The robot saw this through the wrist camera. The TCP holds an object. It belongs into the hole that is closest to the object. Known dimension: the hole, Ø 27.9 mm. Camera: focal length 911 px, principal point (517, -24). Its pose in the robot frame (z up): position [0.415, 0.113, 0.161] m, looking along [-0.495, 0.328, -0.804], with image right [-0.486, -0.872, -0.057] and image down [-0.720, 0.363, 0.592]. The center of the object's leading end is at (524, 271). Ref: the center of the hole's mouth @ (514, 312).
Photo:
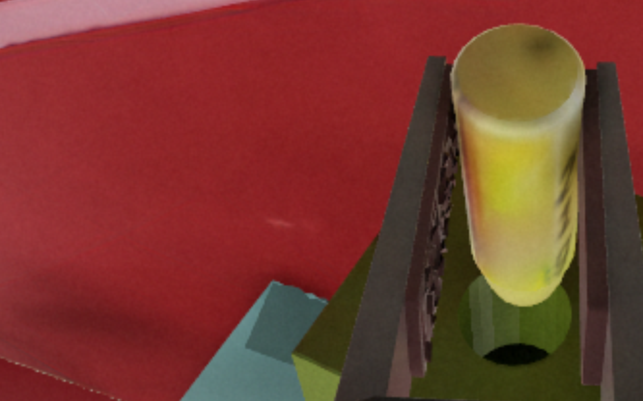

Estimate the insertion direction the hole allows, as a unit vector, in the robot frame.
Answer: [-0.88, 0.47, 0.00]
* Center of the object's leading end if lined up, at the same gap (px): (513, 288)
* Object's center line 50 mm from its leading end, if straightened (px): (520, 127)
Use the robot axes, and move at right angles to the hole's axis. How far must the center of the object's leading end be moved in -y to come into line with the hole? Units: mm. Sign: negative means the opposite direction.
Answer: -2.0
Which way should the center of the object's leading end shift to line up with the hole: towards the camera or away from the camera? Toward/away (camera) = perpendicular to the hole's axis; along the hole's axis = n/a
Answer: Towards
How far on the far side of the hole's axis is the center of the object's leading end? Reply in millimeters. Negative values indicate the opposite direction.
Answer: 4.5
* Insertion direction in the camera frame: [0.02, 0.81, 0.59]
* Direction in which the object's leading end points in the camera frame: [0.02, 0.67, 0.74]
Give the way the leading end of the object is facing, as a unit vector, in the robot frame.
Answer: [-0.86, 0.47, -0.20]
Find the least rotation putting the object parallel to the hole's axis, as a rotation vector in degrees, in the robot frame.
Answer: [5, 10, 1]
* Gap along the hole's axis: 10.1 mm
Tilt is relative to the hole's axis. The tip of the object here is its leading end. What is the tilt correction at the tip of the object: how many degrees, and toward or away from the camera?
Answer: 11.3° toward the camera
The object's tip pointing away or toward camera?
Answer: away
